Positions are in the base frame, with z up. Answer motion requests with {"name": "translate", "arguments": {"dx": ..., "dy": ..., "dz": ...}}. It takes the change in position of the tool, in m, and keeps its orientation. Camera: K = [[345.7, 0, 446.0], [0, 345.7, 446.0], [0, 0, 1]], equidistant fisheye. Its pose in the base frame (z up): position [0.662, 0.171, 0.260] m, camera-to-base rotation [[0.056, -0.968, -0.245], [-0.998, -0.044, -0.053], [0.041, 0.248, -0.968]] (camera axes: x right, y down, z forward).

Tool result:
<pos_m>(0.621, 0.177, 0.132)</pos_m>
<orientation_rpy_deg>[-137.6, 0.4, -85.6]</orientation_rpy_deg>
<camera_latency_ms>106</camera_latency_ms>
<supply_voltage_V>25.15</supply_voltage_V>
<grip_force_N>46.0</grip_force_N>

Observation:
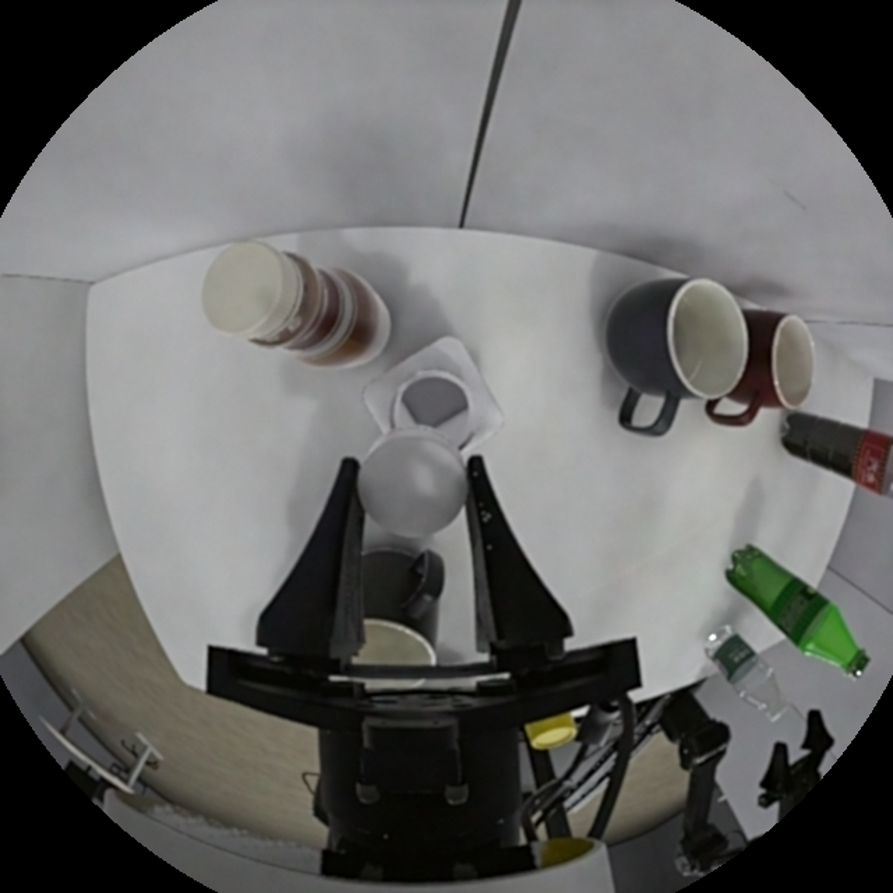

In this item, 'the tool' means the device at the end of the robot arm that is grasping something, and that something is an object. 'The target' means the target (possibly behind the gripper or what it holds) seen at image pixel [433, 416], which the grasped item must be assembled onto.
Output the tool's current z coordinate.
0.132
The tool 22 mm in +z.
{"name": "translate", "arguments": {"dx": 0.000, "dy": 0.000, "dz": 0.022}}
